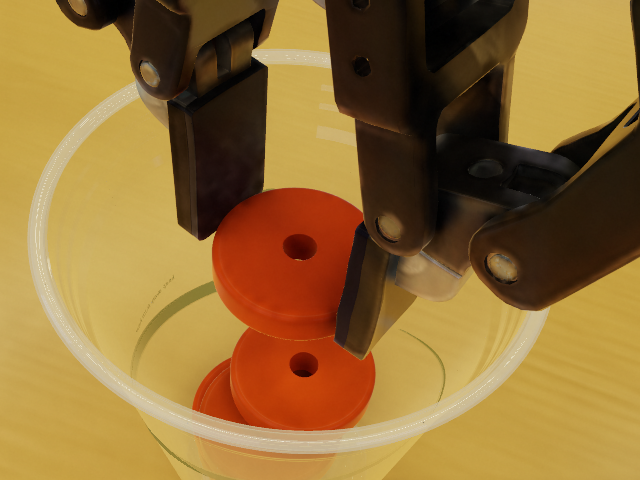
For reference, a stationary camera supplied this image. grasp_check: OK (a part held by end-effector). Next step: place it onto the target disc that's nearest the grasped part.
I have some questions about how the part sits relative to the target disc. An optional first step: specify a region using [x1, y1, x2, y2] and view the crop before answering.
[80, 90, 470, 480]
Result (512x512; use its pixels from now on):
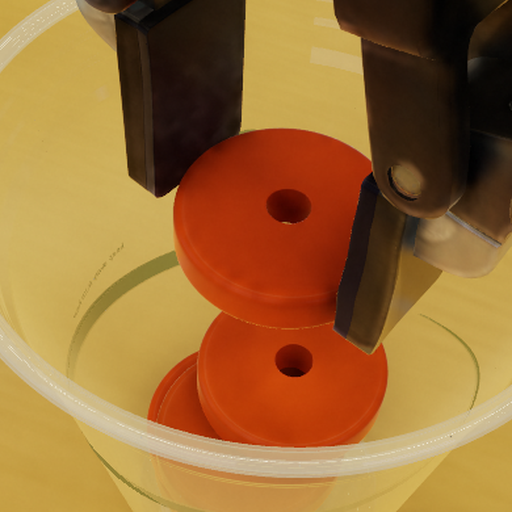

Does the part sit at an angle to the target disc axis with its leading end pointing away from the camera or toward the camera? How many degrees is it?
0°

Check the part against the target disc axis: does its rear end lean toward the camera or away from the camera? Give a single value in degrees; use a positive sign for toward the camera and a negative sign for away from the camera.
0

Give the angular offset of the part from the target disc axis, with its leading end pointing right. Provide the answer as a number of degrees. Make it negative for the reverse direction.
0

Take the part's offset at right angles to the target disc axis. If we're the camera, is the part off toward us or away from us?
away from us

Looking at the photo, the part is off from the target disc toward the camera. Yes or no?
No

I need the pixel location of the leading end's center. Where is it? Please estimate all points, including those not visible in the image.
(285, 239)

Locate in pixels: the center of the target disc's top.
(294, 360)

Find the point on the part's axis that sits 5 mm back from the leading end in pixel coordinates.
(287, 221)

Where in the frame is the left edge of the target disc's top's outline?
(199, 349)

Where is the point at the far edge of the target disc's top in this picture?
(302, 282)

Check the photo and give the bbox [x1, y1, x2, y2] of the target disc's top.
[199, 282, 387, 447]

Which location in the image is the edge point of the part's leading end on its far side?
(295, 159)

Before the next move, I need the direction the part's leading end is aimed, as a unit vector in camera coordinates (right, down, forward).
[-0.09, 0.65, 0.76]

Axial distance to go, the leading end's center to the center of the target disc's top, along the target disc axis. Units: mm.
34.9 mm

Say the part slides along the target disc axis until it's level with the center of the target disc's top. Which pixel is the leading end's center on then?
(274, 347)

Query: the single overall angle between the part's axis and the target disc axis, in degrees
1
